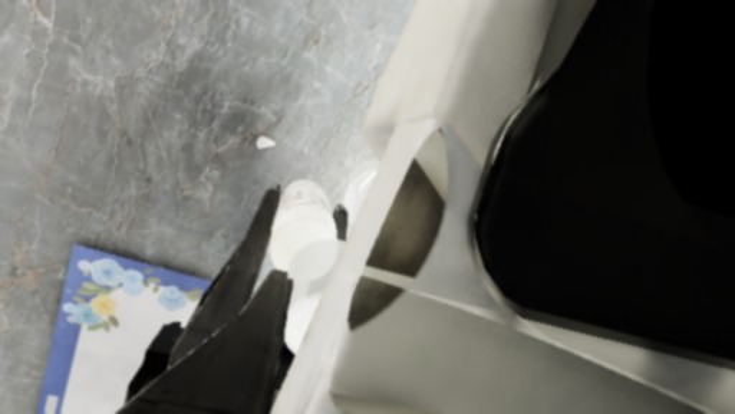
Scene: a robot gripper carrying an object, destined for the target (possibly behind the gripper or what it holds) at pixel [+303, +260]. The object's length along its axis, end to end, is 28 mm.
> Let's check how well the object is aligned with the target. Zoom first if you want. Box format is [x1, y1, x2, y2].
[270, 190, 420, 340]
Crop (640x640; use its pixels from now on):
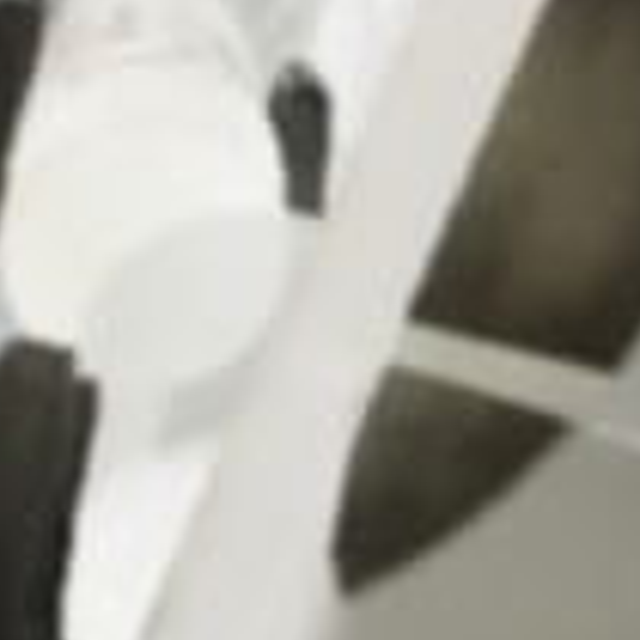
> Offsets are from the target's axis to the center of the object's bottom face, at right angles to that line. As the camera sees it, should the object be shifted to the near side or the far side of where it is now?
the near side
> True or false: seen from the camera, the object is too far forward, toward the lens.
False
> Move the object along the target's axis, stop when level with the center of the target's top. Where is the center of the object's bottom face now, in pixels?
[244, 315]
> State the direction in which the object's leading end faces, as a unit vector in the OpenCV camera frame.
[-0.09, -0.42, 0.90]
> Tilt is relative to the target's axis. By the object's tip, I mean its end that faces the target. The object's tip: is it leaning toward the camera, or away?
toward
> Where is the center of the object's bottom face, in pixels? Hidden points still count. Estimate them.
[244, 351]
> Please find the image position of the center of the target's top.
[143, 300]
